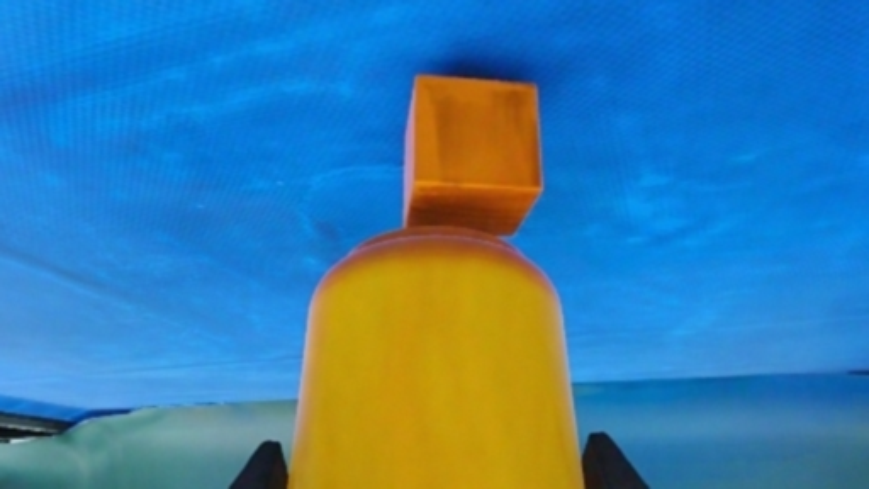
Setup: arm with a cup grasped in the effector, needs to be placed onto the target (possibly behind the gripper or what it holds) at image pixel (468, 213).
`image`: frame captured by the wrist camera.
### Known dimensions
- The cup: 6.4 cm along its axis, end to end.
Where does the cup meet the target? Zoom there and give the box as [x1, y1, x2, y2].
[170, 49, 610, 489]
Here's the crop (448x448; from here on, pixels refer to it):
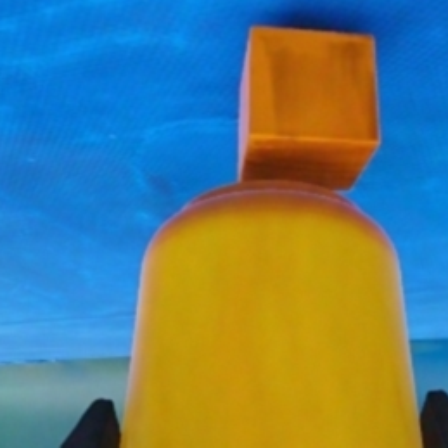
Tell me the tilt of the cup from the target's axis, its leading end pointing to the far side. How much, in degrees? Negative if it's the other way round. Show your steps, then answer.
If it were straight, the cup would be seen about 71° from end-on
It's seen about 62° from end-on
Its rear end leans 71 - 62 = 9° to the near side, so its leading end points to the far side
=> +9
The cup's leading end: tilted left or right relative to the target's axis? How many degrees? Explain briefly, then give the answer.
Leading end at x=270, y=228
30 mm back along its center line: x=271, y=376
If it were straight, that would be at x=270, y=382
The difference has a component of 1.3 px right
At about 5.48 px/mm, that's 1.3 / 5.48 = 0.2 mm
Its rear end leans asin(0.2 / 30) = 0° that way
=> 0 degrees
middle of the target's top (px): x=304, y=167
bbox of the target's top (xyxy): [236, 136, 383, 193]
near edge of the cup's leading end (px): x=267, y=178
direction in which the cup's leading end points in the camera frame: [0.00, -0.86, 0.51]
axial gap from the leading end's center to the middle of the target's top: 12.4 mm
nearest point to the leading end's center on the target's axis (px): x=305, y=224
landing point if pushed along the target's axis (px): x=270, y=172
